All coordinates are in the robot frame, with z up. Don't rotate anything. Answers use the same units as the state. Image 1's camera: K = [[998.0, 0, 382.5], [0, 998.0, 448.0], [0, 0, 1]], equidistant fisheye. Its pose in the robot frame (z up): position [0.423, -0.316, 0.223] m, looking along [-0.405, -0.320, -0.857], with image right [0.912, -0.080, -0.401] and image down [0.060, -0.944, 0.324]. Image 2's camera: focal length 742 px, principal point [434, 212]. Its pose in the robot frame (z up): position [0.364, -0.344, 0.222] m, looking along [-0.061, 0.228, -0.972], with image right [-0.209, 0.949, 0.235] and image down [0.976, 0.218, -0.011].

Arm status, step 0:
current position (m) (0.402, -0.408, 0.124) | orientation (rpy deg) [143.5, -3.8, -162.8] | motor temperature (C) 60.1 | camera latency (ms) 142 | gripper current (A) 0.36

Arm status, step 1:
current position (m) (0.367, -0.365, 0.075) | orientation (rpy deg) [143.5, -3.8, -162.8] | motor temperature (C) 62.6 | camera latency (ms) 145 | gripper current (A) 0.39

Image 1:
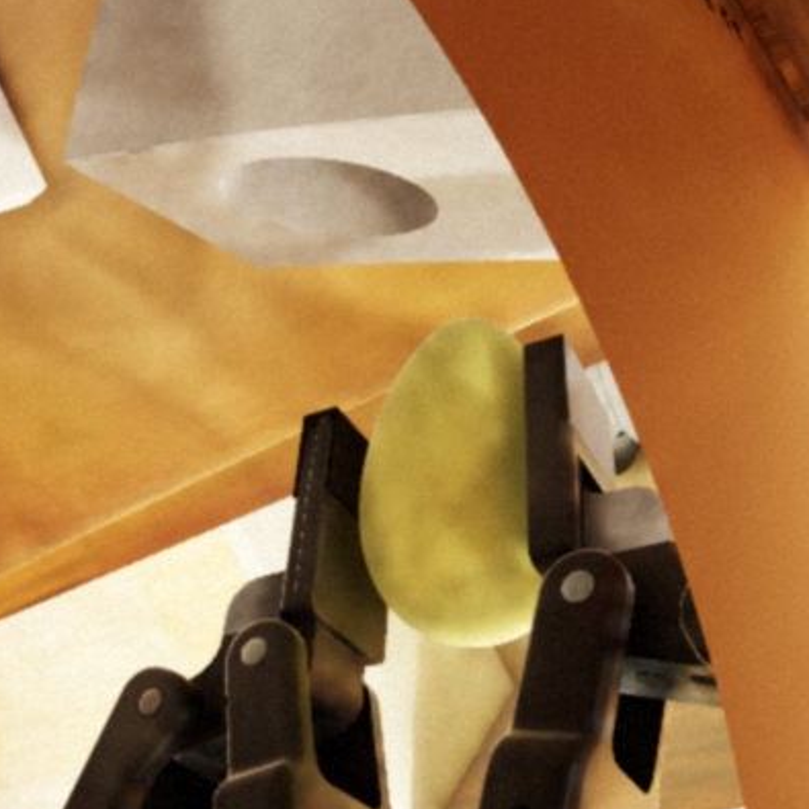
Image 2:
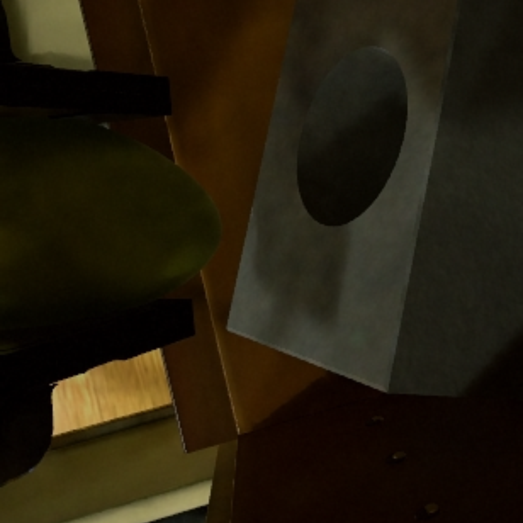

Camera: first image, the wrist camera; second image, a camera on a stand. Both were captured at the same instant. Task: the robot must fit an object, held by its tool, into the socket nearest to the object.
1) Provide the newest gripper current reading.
0.39 A
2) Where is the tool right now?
(0.367, -0.365, 0.075)
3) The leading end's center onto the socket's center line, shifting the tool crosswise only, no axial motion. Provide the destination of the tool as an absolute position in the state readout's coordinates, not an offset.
(0.342, -0.361, 0.082)
